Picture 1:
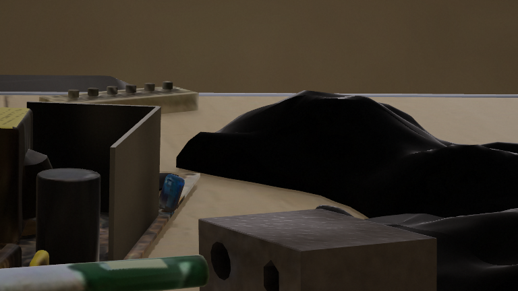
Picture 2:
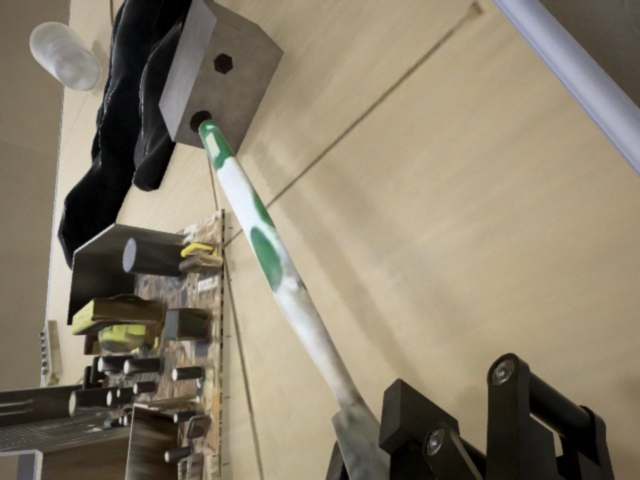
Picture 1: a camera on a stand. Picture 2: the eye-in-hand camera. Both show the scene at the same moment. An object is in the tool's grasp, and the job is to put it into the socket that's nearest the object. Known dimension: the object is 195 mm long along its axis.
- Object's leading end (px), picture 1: (201, 270)
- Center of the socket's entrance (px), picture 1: (220, 260)
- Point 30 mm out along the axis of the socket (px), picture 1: (123, 270)
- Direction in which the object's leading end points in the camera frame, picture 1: [0.88, -0.04, 0.47]
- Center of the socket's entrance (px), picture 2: (200, 121)
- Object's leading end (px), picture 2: (207, 128)
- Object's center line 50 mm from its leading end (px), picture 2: (235, 181)
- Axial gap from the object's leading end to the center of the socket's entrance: 5.9 mm
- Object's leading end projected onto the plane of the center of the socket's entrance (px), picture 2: (204, 123)
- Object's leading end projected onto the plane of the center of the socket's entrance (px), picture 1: (220, 268)
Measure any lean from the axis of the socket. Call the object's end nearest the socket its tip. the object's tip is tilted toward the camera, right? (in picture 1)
no
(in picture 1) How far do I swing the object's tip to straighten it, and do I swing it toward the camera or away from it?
2°, toward the camera
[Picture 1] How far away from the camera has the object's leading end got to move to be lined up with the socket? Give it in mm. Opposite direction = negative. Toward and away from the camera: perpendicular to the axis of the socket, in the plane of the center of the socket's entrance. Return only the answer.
-0.5
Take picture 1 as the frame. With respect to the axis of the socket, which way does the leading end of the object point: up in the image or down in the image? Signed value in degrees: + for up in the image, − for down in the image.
-1
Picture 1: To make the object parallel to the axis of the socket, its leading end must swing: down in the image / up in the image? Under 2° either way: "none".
none
